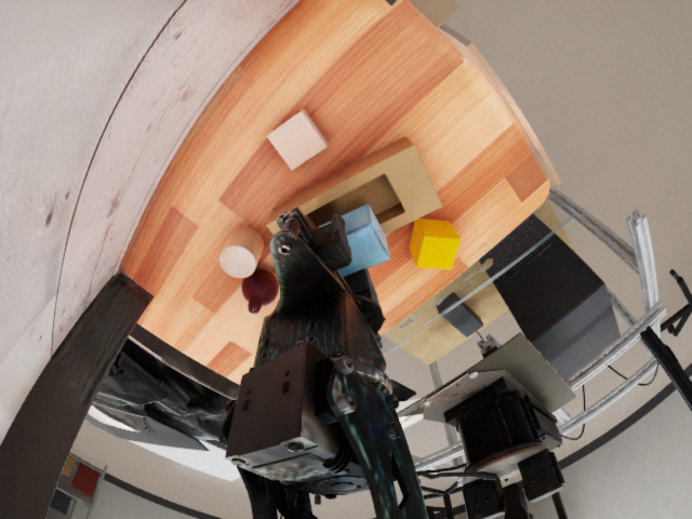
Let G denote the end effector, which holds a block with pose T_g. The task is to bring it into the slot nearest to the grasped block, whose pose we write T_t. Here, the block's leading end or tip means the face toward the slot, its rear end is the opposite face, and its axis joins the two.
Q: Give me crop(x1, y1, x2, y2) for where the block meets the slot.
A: crop(210, 140, 450, 380)
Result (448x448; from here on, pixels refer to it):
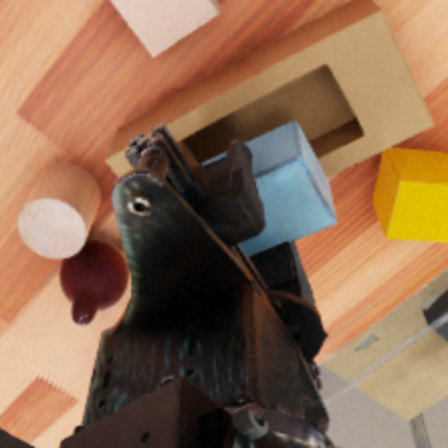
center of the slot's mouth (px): (268, 140)
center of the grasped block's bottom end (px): (237, 184)
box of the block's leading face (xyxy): [147, 117, 329, 243]
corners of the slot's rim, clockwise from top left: (169, 146), (327, 62), (365, 135), (214, 210)
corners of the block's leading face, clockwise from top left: (147, 187), (296, 117), (329, 182), (185, 243)
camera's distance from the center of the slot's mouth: 21.5 cm
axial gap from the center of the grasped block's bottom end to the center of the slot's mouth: 4.5 mm
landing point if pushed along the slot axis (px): (237, 178)
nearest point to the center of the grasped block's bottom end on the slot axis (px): (268, 145)
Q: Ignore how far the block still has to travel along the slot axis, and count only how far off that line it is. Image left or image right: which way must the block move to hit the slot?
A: Image right
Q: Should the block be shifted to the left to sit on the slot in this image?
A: No
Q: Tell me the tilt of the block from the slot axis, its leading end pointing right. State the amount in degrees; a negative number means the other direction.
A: 2
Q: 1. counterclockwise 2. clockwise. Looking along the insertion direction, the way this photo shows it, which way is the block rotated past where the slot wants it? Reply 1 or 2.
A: 2
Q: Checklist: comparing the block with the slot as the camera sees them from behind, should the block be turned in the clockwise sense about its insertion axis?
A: No
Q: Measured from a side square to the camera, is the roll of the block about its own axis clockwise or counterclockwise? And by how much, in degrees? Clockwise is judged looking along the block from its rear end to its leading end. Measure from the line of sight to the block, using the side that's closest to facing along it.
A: counterclockwise, 30°
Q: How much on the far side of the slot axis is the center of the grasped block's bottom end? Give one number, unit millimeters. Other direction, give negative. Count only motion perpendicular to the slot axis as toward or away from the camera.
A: 14.9
